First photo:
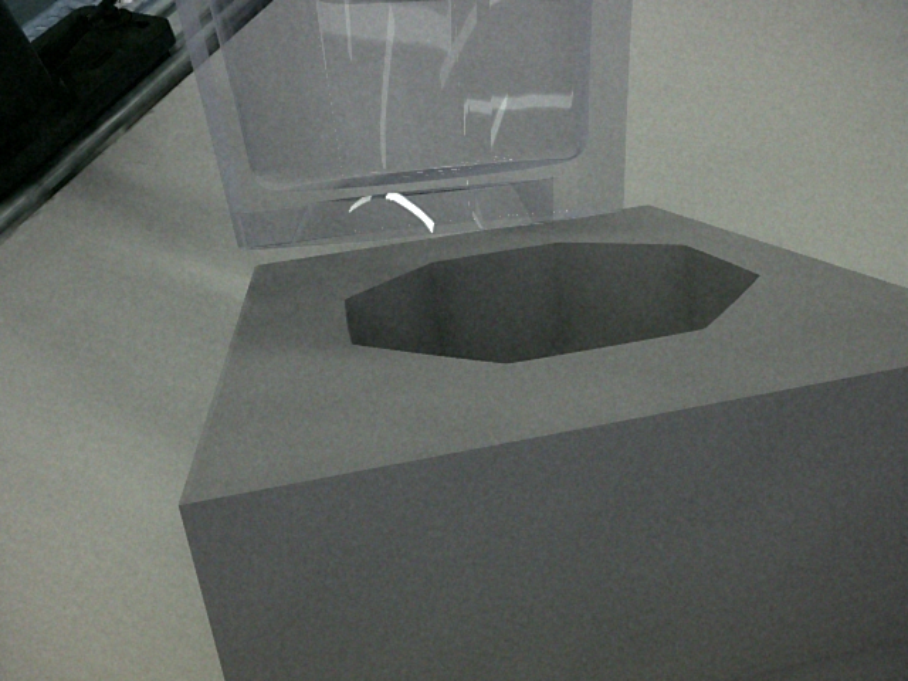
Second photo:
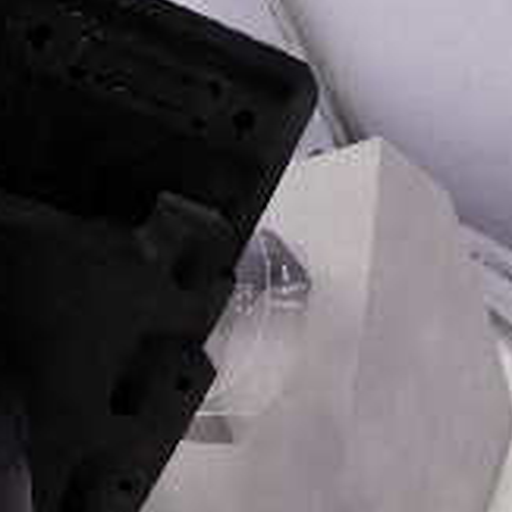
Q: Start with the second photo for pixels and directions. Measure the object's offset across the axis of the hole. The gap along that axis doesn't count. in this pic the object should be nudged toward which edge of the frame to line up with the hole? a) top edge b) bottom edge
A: b
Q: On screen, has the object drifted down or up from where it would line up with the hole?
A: Up
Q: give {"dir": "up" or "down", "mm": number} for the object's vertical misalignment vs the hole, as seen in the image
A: {"dir": "up", "mm": 8}
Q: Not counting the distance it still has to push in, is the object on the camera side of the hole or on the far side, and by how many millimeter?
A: On the camera side, 17 mm.
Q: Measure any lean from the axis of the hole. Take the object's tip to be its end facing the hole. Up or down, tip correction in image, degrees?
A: Down 9°
